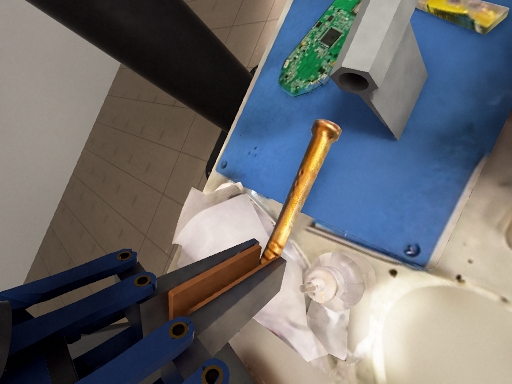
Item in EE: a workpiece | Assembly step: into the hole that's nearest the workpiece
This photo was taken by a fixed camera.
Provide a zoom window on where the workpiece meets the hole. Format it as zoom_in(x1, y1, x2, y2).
zoom_in(260, 40, 440, 220)
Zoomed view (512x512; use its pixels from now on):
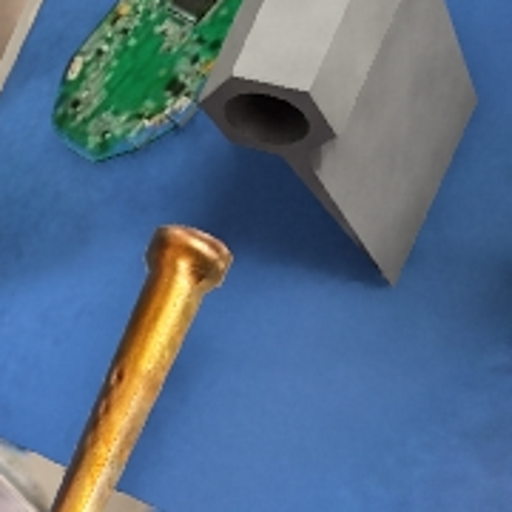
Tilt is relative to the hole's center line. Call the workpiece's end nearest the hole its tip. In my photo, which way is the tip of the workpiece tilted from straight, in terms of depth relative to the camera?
Toward the camera
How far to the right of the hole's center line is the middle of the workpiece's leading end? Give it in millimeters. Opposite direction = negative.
-2.8
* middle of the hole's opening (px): (265, 119)
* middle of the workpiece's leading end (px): (196, 236)
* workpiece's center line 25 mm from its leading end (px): (139, 365)
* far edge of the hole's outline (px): (255, 140)
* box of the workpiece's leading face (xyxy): [157, 219, 235, 253]
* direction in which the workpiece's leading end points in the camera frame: [0.38, -0.92, -0.13]
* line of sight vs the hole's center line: 61°
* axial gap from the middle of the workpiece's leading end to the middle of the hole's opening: 24.1 mm
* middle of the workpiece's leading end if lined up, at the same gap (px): (210, 242)
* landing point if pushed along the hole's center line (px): (250, 114)
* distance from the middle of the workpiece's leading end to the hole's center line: 2.8 mm
